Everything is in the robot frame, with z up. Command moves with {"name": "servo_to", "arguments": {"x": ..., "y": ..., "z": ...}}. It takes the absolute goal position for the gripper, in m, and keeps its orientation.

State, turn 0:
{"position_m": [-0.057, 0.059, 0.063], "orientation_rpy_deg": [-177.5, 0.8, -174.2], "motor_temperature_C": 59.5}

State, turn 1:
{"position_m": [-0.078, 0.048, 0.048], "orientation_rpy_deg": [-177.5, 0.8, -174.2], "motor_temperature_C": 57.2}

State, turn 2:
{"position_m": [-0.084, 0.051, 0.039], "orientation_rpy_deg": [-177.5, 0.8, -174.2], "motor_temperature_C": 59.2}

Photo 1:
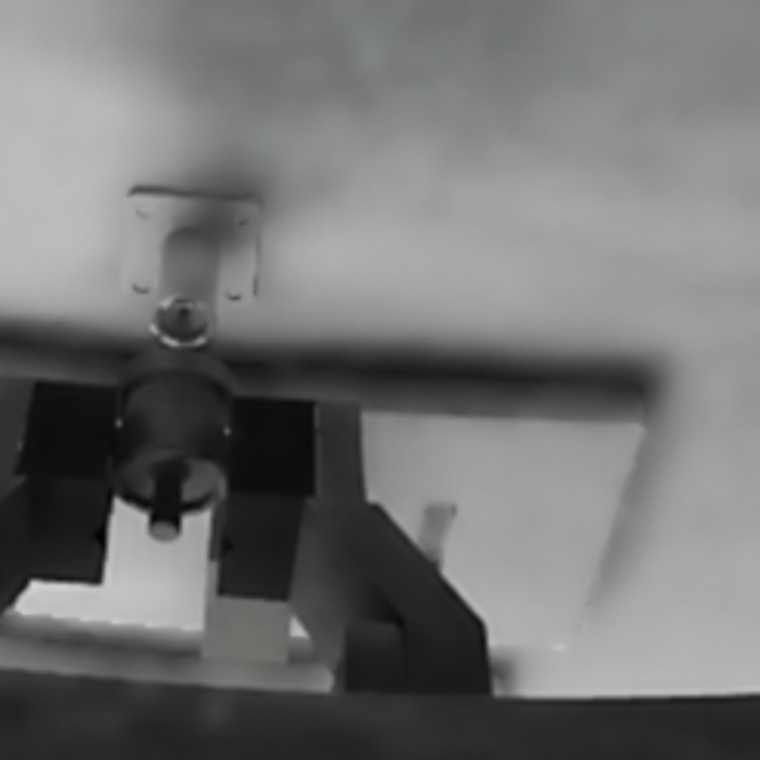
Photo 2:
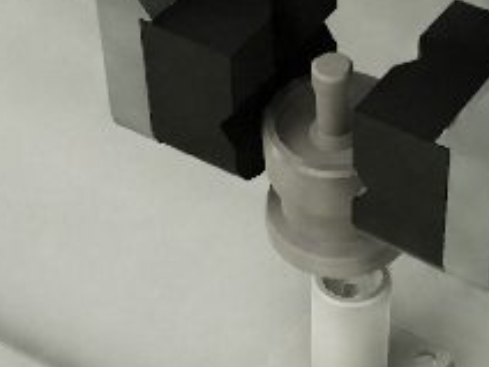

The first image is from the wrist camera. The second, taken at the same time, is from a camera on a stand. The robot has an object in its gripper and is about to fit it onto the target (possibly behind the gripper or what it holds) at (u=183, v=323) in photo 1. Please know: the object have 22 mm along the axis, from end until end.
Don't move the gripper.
{"name": "servo_to", "arguments": {"x": -0.084, "y": 0.051, "z": 0.039}}
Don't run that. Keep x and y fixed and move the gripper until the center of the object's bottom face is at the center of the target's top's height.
{"name": "servo_to", "arguments": {"x": -0.084, "y": 0.051, "z": 0.029}}
